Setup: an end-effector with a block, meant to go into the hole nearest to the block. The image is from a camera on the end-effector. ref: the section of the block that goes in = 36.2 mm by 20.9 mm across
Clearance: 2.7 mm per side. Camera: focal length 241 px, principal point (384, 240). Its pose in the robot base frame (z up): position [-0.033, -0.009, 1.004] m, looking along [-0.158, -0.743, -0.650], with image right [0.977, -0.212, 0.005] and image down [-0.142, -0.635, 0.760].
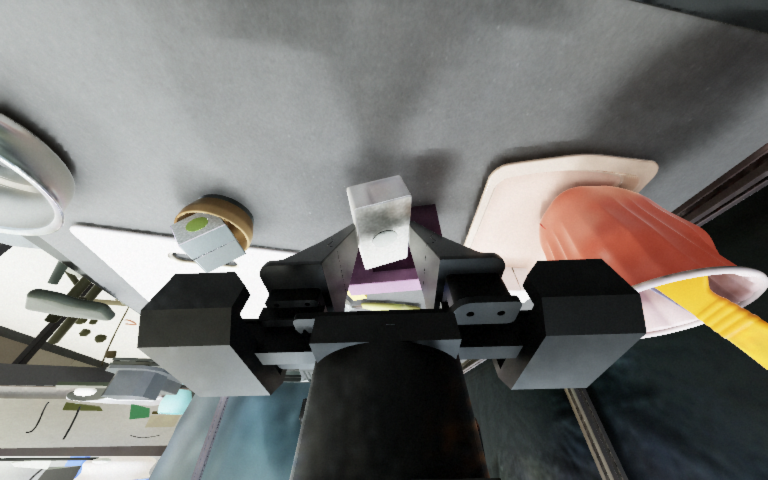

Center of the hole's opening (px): (392, 257)
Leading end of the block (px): (382, 254)
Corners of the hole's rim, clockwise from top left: (370, 248), (414, 243), (417, 267), (369, 272)
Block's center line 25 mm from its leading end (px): (381, 236)
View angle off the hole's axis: 37°
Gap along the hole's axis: 12.1 mm
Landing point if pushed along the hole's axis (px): (385, 262)
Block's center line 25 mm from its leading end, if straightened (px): (377, 234)
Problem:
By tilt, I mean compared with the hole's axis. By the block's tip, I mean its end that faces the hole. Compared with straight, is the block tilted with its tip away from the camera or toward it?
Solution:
It's tilted with its tip away from the camera.
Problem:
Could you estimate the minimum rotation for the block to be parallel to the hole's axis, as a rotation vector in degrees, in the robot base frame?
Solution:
[-4, 0, 7]
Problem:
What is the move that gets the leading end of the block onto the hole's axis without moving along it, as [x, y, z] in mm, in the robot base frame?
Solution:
[6.6, -0.4, -4.4]
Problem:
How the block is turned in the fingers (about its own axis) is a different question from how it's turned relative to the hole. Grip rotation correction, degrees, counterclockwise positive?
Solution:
-17°
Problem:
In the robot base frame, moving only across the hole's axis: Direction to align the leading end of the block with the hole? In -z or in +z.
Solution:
-z
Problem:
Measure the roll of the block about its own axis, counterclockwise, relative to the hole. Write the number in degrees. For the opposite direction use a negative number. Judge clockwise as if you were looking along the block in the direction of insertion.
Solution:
17
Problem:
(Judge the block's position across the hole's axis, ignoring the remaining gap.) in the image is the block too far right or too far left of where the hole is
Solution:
too far left
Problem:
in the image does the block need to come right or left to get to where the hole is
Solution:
right
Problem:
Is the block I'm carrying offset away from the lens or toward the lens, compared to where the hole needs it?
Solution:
It's offset toward the lens.
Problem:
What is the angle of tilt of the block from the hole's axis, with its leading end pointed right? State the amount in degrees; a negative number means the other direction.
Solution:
-6
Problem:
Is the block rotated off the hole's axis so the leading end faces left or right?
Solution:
Left
